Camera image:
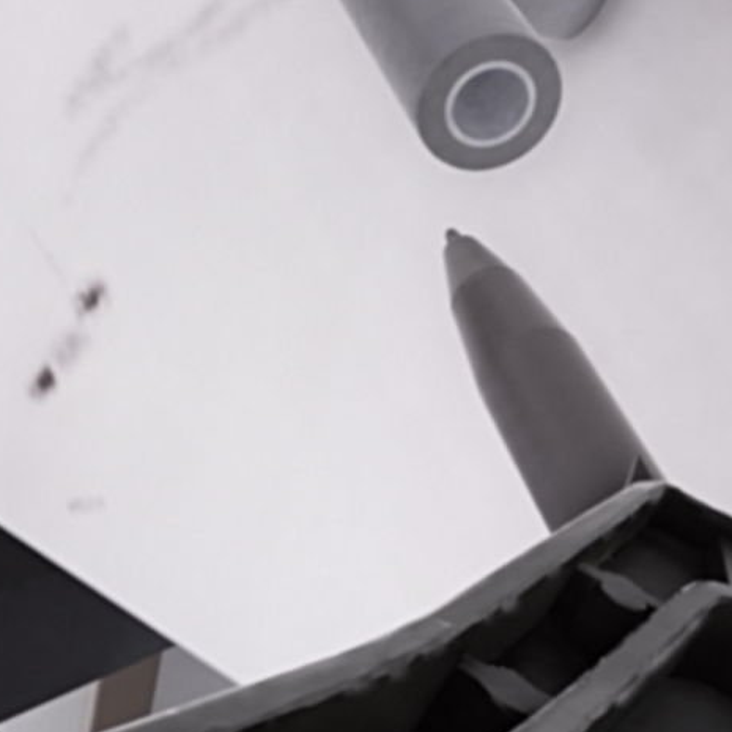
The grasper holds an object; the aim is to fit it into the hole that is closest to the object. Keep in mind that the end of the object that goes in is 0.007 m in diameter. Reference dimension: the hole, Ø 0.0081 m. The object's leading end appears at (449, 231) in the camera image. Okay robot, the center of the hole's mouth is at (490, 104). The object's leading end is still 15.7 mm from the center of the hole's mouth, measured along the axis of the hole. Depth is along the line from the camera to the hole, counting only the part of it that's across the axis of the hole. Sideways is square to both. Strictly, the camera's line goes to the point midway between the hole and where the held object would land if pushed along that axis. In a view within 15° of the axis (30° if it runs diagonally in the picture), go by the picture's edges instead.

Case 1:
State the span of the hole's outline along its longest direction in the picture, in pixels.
82

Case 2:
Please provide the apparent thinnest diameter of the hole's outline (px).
66

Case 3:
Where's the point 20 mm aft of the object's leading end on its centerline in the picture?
(523, 359)

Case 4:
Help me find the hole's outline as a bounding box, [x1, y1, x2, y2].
[452, 67, 528, 140]

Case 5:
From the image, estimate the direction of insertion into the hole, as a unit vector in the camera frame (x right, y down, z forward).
[-0.36, -0.65, 0.67]

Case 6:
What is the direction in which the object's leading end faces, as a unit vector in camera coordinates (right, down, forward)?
[-0.34, -0.61, 0.71]

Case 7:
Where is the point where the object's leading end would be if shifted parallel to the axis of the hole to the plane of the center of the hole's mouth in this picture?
(398, 141)

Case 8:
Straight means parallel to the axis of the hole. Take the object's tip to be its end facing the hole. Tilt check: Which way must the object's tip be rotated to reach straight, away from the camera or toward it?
The tip must be rotated 3° toward the camera.

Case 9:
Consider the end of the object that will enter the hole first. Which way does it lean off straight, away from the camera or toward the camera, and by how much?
Away from the camera, 3°
